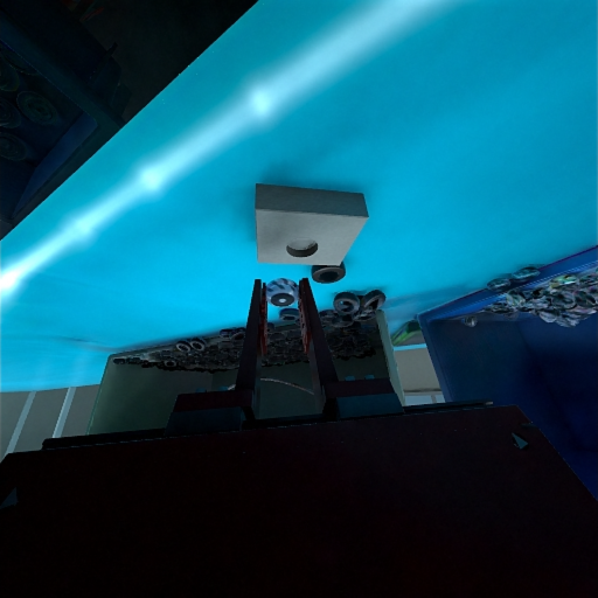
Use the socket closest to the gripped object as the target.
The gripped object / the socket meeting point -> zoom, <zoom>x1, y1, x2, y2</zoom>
<zoom>240, 200, 370, 330</zoom>
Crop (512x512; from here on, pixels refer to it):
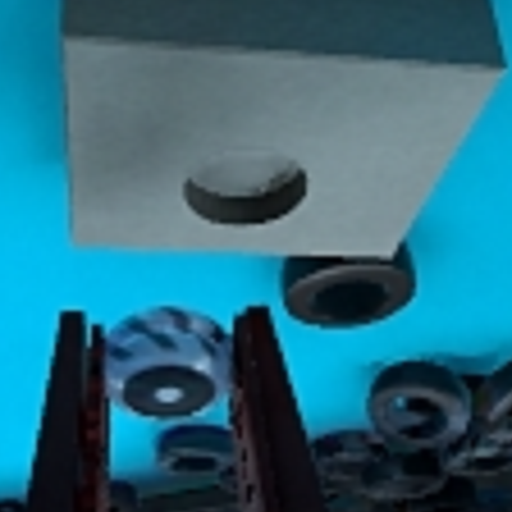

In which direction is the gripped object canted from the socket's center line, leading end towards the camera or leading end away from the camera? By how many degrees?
11.7° away

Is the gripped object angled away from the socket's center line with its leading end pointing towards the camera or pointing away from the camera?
away

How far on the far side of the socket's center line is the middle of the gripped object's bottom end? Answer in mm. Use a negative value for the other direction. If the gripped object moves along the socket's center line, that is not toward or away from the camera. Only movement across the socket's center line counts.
-1.9
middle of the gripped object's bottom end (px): [166, 337]
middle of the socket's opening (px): [245, 190]
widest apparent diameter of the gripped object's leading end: 115 px
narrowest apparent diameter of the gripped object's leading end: 71 px
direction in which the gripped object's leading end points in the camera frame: [-0.08, -0.82, 0.56]
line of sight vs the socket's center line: 54.0°
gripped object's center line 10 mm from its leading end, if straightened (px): [167, 390]
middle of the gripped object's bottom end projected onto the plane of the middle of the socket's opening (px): [162, 188]
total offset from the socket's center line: 16.0 mm
